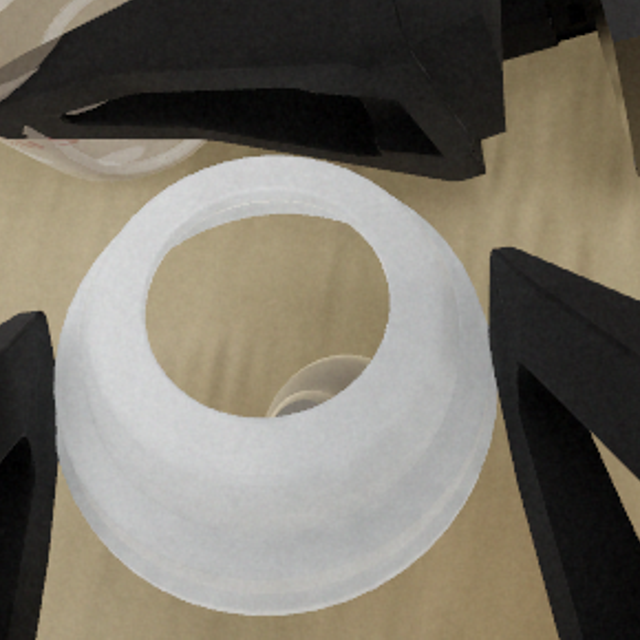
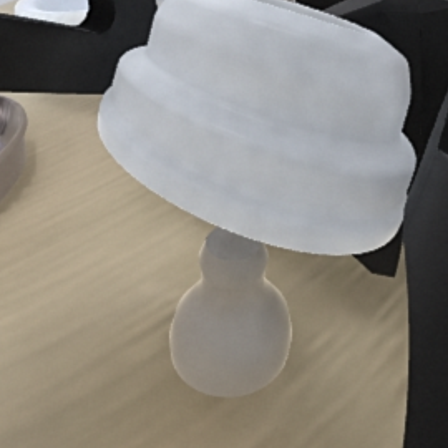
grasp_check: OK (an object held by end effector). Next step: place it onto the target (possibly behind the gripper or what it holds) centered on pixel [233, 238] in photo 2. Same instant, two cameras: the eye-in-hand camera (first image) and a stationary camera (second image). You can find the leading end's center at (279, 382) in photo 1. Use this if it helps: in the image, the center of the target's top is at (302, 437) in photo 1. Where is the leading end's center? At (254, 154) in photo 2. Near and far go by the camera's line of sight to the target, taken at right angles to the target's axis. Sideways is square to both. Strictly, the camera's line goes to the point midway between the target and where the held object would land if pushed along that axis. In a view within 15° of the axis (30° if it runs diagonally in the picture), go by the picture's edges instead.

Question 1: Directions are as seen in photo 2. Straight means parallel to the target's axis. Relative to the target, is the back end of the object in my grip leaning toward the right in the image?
Yes
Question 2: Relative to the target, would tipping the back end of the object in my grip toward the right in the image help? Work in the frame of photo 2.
No
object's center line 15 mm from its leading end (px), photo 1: (272, 331)
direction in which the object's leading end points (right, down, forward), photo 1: [-0.04, 0.57, 0.82]
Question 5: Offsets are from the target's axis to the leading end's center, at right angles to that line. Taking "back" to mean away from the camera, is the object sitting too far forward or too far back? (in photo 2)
too far back
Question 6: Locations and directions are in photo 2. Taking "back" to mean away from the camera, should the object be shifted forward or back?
forward
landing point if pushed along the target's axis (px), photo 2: (254, 219)
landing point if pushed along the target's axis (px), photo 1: (306, 389)
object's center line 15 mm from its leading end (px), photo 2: (281, 64)
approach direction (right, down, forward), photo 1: [0.18, 0.30, 0.94]
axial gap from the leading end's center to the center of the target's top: 12.8 mm
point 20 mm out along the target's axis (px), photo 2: (228, 129)
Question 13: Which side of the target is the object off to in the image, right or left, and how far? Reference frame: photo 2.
Right, 3.7 mm
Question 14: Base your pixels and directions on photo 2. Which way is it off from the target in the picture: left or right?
Right
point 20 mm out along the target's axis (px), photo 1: (256, 434)
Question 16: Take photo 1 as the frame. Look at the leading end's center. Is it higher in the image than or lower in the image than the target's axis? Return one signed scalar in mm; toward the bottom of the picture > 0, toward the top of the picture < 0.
-6.1
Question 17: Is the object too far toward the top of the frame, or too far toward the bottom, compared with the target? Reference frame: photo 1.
Too far toward the top
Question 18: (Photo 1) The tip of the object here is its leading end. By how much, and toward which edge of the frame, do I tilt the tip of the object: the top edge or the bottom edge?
17.4° toward the top edge
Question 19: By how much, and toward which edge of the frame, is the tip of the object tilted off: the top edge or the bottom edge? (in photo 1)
17.4° toward the bottom edge
